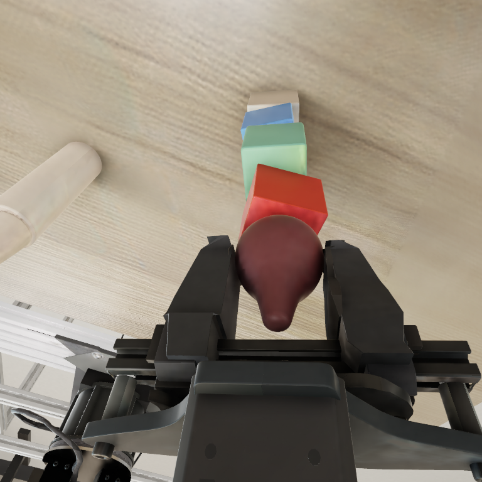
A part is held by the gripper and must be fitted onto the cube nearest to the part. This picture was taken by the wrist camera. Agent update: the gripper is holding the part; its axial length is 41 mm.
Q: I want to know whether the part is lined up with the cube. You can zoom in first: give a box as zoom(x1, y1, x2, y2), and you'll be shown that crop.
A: zoom(180, 130, 400, 350)
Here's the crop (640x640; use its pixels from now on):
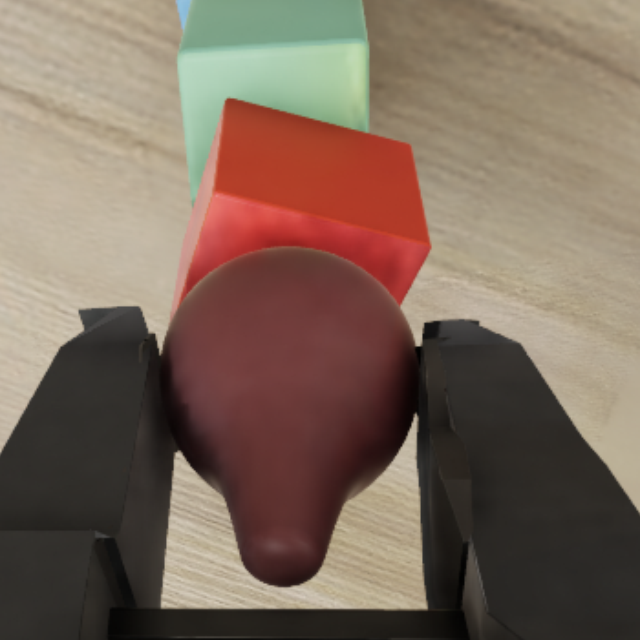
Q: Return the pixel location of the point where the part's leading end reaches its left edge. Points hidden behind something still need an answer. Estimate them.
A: (179, 334)
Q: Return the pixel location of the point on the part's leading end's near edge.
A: (290, 240)
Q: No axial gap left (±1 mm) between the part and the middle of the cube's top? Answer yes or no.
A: No
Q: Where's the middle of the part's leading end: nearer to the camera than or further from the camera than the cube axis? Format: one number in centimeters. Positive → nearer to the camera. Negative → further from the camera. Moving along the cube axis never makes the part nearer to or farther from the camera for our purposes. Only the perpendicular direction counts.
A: -0.01
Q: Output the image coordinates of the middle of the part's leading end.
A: (288, 336)
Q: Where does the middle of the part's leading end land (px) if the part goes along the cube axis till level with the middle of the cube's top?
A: (289, 306)
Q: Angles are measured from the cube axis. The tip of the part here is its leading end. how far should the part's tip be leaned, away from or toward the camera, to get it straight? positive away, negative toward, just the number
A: -3°
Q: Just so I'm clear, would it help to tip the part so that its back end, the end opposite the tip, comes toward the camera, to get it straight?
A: No
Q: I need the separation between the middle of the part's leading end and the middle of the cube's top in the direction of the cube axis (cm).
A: 0.68
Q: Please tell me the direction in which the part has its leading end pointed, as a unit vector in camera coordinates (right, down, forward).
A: [0.11, -0.56, 0.82]
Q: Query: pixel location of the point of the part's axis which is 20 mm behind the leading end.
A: (285, 434)
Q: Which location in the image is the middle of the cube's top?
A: (289, 305)
